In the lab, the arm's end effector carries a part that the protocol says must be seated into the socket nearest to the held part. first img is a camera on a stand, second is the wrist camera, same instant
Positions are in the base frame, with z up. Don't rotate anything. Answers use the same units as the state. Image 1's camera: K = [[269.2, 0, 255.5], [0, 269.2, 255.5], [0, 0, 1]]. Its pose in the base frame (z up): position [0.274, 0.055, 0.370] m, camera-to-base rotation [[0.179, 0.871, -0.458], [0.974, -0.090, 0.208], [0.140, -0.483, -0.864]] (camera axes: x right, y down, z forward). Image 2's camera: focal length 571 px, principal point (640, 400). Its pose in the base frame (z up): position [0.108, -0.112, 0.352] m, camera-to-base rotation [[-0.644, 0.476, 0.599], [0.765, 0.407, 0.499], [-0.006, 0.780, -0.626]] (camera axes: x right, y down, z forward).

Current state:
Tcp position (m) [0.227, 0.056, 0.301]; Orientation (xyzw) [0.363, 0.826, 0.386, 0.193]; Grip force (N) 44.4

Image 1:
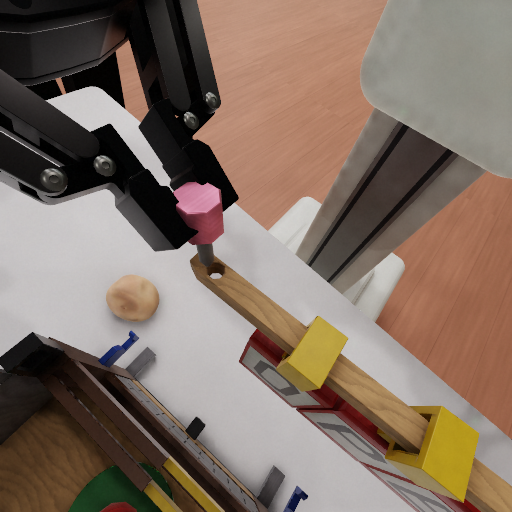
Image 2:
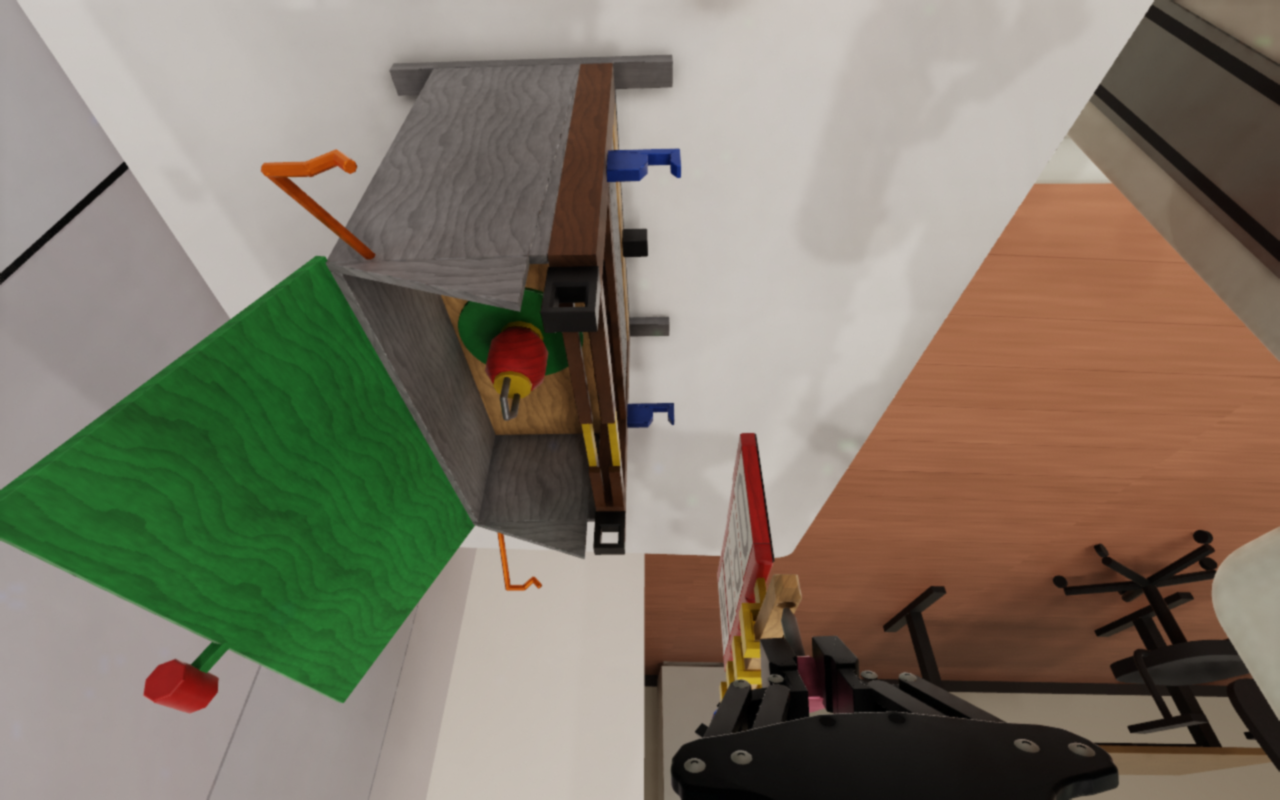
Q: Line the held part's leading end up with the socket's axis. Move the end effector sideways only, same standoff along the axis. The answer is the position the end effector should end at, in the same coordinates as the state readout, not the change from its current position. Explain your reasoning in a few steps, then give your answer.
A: Now at [0.227, 0.056, 0.301]
Move by [0.002, 0.003, 0.000]
x: 0.227 + 0.002 = 0.229
y: 0.056 + 0.003 = 0.059
z: 0.301 + 0.000 = 0.301
=> [0.229, 0.059, 0.301]
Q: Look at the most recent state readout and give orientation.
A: [0.363, 0.826, 0.386, 0.193]
